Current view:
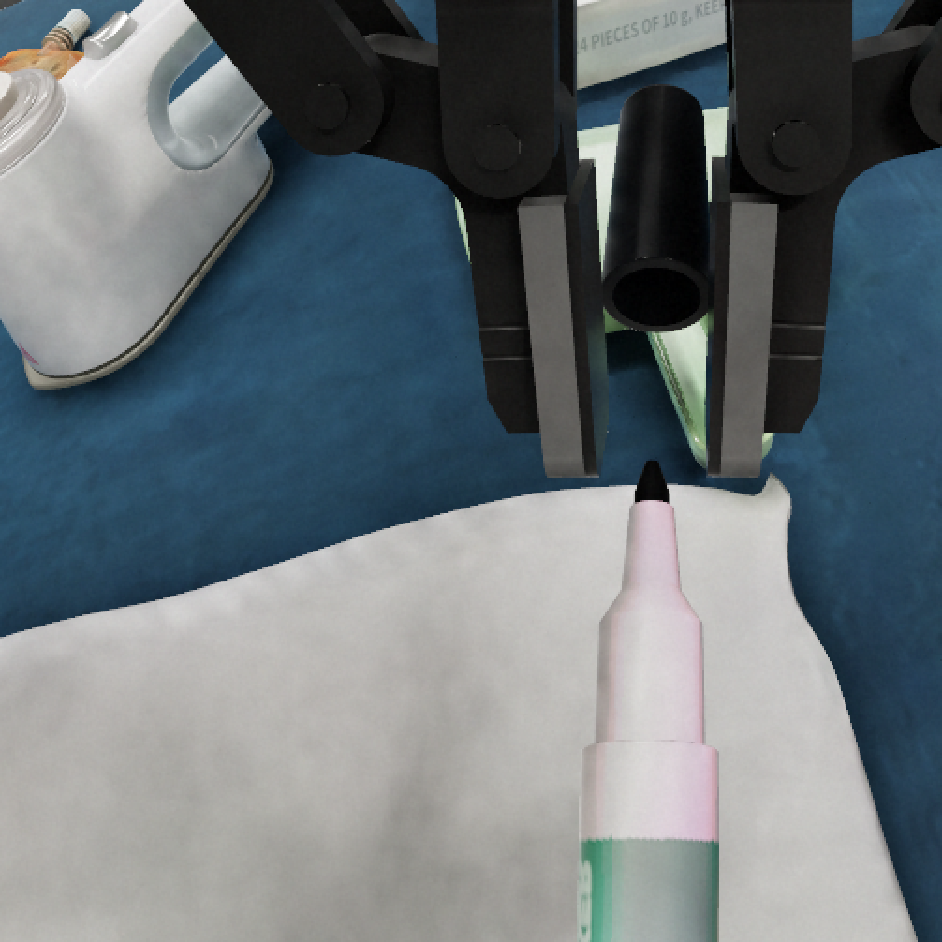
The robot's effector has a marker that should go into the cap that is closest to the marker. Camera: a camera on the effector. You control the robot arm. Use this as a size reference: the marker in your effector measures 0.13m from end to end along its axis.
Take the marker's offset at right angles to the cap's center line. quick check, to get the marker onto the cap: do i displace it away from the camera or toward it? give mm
away from the camera, 5.2 mm
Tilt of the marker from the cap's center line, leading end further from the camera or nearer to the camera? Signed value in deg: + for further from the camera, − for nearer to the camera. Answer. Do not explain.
-7
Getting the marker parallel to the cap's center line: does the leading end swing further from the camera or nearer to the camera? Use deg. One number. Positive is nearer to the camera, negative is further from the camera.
-7
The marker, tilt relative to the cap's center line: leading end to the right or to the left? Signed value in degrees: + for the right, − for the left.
-1
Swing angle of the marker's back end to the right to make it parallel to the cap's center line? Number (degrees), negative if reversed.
-1
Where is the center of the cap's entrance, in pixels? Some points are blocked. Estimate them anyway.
x=656, y=297
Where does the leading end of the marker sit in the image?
x=652, y=462
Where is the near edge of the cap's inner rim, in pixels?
x=657, y=267
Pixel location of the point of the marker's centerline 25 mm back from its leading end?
x=650, y=669
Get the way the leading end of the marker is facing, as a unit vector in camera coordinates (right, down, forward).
[0.01, -0.95, 0.30]
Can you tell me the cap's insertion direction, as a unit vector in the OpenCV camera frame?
[0.03, -0.91, 0.41]
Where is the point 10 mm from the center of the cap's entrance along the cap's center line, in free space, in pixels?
x=654, y=352
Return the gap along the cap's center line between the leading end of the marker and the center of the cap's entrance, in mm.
31.1
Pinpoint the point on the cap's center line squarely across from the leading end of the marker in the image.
x=650, y=485
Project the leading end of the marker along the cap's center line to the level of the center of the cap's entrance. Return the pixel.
x=657, y=272
